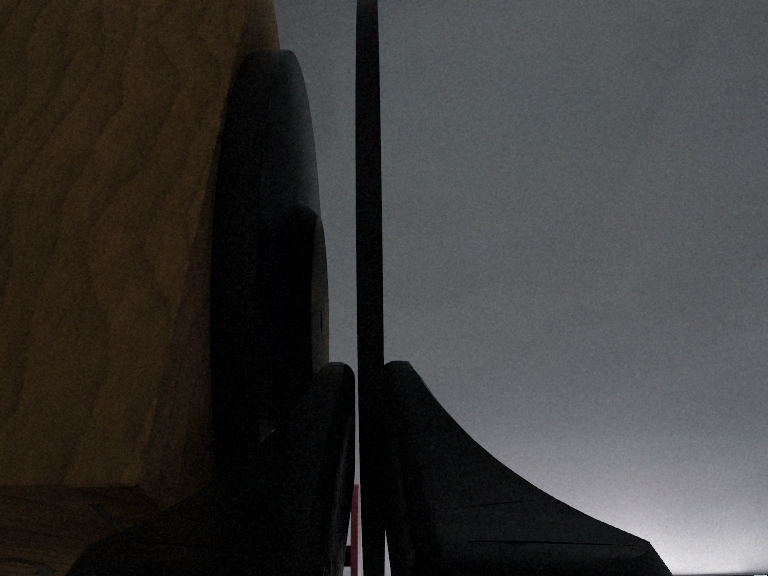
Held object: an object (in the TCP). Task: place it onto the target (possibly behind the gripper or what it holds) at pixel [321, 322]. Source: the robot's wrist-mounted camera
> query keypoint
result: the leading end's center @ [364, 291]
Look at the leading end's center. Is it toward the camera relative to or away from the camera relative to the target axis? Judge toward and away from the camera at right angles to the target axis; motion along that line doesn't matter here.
Toward

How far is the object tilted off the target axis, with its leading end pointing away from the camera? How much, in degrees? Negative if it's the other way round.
0

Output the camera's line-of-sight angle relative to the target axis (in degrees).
85 degrees

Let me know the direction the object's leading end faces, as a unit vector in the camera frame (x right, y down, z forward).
[-1.00, 0.01, -0.02]

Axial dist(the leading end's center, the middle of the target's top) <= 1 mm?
No

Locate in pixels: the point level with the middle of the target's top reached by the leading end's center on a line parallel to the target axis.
[317, 292]
